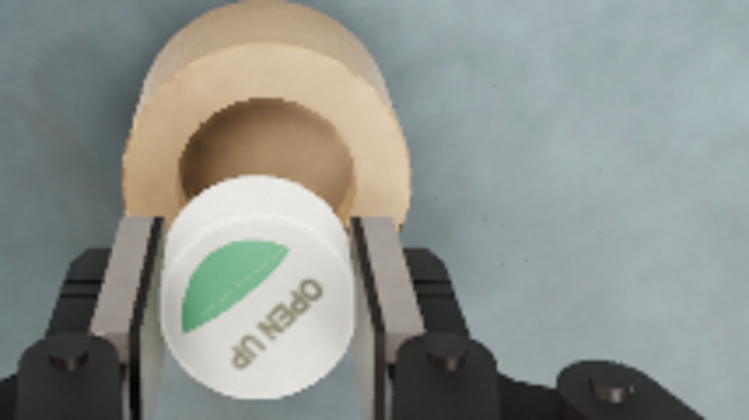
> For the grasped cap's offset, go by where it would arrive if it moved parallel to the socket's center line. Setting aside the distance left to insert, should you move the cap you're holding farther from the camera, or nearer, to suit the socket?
Nearer
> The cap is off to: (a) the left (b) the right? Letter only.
a
